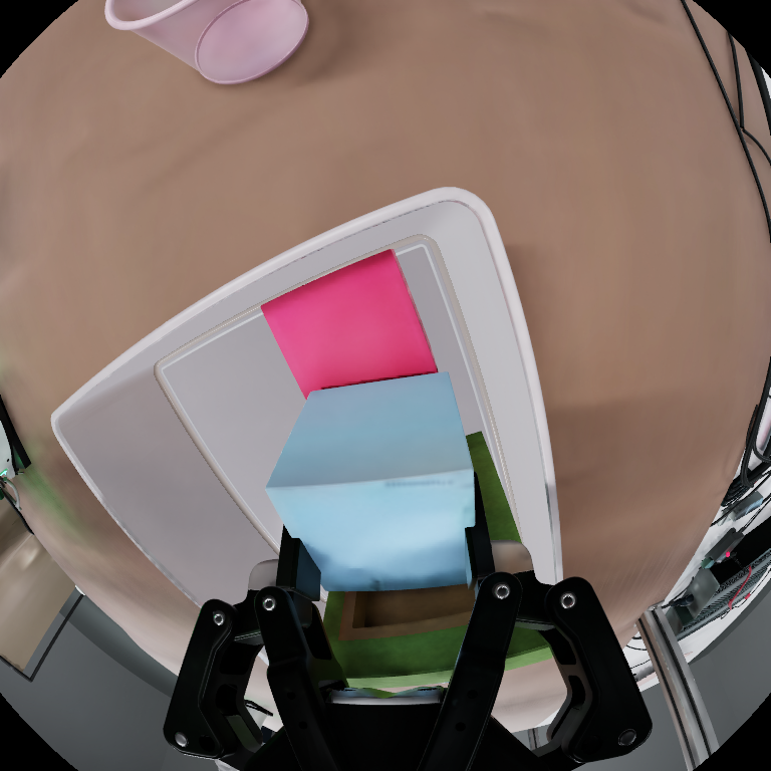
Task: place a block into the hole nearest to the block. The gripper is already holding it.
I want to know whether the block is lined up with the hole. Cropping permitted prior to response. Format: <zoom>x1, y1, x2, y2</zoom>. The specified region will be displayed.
<zoom>260, 330, 610, 680</zoom>
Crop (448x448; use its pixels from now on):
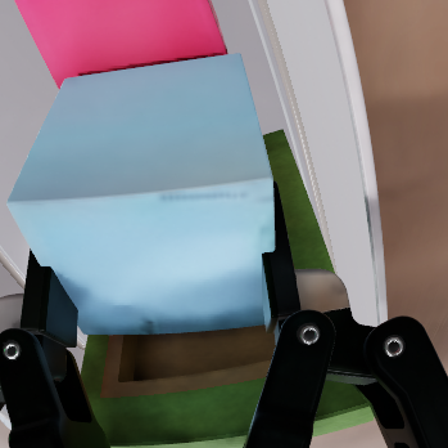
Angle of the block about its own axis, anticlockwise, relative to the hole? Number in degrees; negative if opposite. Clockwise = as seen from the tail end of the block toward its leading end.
-1
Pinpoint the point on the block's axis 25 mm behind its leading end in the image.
[165, 210]
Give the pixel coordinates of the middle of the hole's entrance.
[201, 301]
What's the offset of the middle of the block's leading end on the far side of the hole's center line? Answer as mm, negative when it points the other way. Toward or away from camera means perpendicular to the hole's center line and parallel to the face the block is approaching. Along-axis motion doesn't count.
4.3
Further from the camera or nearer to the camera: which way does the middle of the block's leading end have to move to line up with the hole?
Nearer
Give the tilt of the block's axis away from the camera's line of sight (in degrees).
39
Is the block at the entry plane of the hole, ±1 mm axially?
No
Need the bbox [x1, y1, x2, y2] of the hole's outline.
[117, 226, 295, 382]
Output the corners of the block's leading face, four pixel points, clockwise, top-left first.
[107, 206], [254, 190], [275, 324], [82, 335]
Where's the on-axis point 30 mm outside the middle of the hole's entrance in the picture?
[175, 252]
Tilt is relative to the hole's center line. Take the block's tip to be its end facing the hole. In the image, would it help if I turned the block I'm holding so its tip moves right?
Yes
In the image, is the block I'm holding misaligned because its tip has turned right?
No
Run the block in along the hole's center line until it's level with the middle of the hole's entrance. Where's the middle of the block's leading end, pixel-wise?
[197, 294]
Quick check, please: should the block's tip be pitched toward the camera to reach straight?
Yes
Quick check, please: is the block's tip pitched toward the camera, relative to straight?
No
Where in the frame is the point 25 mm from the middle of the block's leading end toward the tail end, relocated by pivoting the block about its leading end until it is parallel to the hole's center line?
[152, 209]
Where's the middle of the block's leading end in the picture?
[178, 259]
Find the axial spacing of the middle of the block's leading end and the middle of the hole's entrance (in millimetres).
22.0
